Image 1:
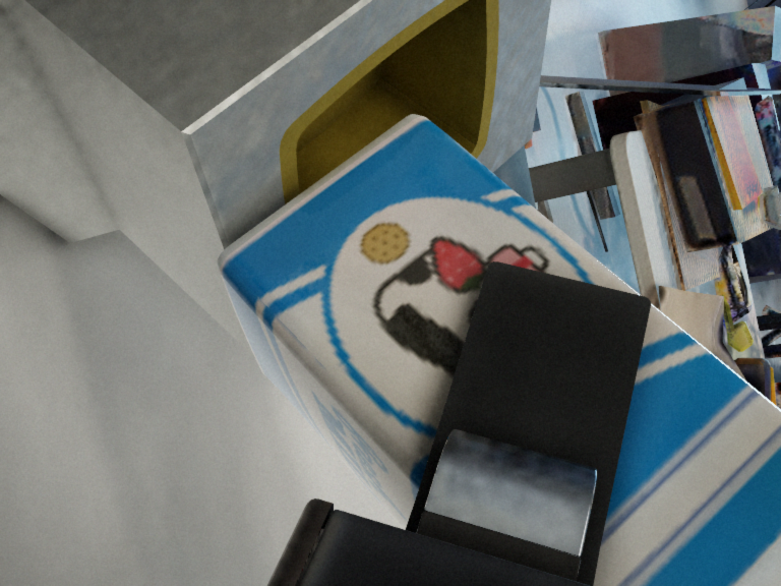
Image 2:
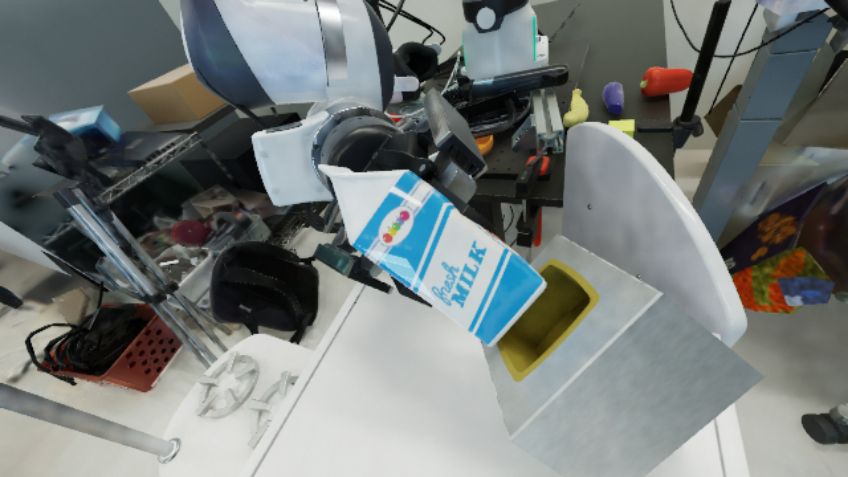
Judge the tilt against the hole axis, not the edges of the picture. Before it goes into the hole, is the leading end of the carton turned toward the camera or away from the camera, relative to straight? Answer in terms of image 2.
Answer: toward
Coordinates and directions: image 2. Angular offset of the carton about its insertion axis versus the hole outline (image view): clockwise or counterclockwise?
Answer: counterclockwise
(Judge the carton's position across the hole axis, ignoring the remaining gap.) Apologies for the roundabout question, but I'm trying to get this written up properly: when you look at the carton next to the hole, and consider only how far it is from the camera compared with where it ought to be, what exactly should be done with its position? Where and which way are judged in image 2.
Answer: Move it closer to the camera
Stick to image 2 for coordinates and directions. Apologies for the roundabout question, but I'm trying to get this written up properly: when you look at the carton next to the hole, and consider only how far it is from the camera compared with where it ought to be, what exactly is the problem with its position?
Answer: It's too far from the camera
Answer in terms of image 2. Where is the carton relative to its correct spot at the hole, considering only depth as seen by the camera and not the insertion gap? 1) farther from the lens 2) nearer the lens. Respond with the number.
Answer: 1
